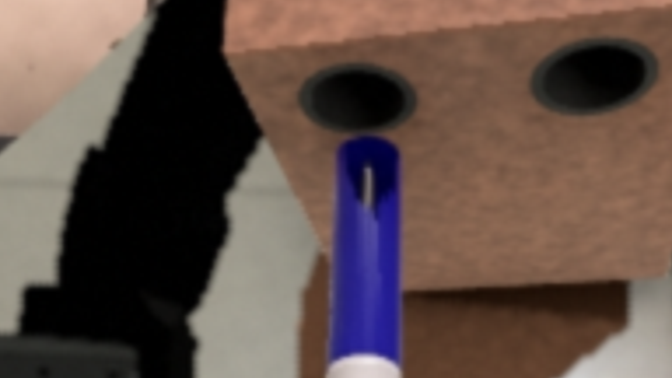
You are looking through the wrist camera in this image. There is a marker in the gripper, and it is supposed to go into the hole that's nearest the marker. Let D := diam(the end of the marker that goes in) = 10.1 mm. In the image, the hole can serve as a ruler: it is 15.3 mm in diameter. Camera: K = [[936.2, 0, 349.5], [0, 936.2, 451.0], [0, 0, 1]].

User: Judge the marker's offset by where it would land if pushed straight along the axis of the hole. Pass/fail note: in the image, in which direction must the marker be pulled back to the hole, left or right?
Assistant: Left

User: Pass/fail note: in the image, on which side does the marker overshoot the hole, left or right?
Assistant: Right

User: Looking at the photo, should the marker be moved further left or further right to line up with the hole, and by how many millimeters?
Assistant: Further left, 1.9 mm

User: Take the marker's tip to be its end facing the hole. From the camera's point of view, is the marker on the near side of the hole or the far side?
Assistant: The near side.

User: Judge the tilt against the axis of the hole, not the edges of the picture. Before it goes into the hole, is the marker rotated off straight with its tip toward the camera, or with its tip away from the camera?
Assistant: It's rotated with its tip away from the camera.
